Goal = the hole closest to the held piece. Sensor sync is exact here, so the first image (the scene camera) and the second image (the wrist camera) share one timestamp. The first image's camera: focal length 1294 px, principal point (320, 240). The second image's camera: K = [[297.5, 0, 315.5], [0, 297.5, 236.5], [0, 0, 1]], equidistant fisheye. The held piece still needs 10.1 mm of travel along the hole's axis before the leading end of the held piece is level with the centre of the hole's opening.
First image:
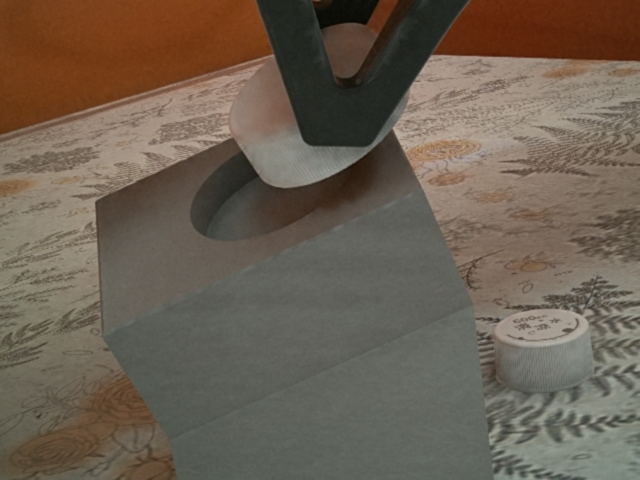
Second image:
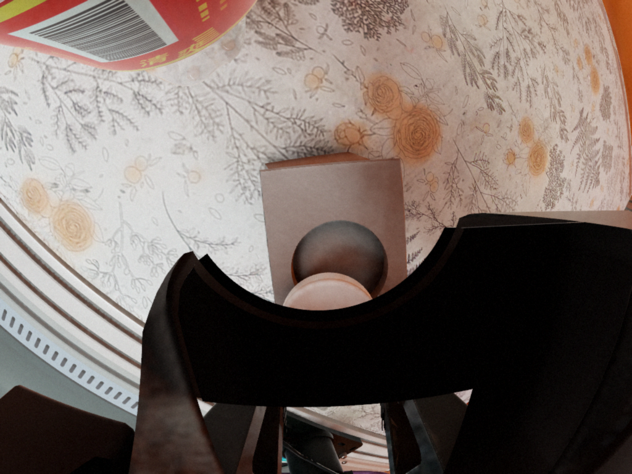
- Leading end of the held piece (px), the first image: (332, 125)
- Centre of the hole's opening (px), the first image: (271, 181)
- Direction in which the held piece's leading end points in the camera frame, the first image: [0.51, 0.69, 0.51]
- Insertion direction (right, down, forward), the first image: [0.38, 0.75, 0.53]
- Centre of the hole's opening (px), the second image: (340, 269)
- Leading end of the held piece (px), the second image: (328, 319)
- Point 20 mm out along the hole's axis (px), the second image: (343, 283)
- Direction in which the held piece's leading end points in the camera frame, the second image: [0.02, -0.01, 1.00]
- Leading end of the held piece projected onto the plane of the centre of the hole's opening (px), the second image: (328, 309)
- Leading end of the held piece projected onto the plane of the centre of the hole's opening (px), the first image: (349, 161)
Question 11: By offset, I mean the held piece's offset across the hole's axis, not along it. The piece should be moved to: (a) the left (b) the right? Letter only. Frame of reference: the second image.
b
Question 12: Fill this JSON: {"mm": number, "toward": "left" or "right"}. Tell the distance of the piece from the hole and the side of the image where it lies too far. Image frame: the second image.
{"mm": 8, "toward": "left"}
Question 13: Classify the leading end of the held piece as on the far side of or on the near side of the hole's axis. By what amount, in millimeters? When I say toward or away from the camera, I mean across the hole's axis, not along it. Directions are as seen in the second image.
Far side, 18 mm
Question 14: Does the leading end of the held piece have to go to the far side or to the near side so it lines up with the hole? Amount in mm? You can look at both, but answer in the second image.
Near side, 18 mm
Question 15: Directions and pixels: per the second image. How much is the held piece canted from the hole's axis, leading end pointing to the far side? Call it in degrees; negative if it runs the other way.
+8
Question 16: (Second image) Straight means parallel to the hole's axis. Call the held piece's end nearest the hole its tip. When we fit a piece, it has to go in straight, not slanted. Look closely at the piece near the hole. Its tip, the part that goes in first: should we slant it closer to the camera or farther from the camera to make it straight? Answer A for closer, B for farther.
A
